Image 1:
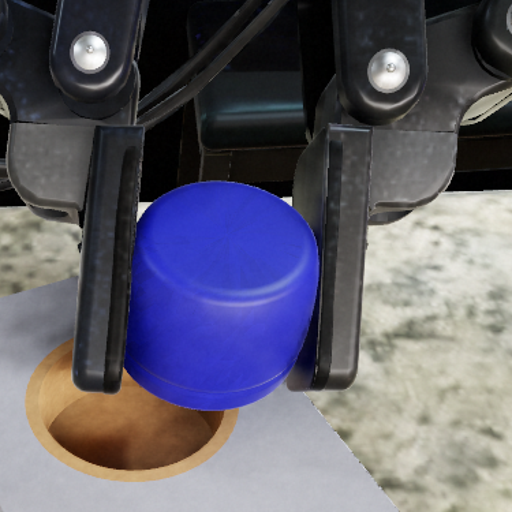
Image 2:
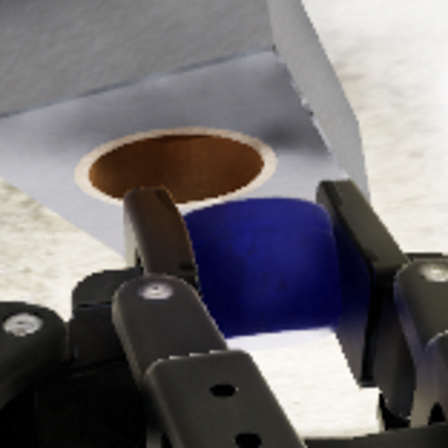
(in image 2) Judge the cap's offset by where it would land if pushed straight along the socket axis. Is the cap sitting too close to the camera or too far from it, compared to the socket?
Too close

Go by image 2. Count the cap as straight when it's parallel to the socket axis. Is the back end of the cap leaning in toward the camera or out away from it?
away

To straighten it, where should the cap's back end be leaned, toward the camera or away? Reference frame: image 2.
It should be leaned toward the camera.

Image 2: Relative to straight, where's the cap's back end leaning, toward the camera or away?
It's leaning away from the camera.

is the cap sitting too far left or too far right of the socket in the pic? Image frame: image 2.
too far right

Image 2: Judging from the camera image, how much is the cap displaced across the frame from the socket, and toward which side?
12.0 mm toward the right

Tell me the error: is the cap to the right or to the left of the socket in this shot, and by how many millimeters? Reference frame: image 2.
To the right, 12.0 millimeters
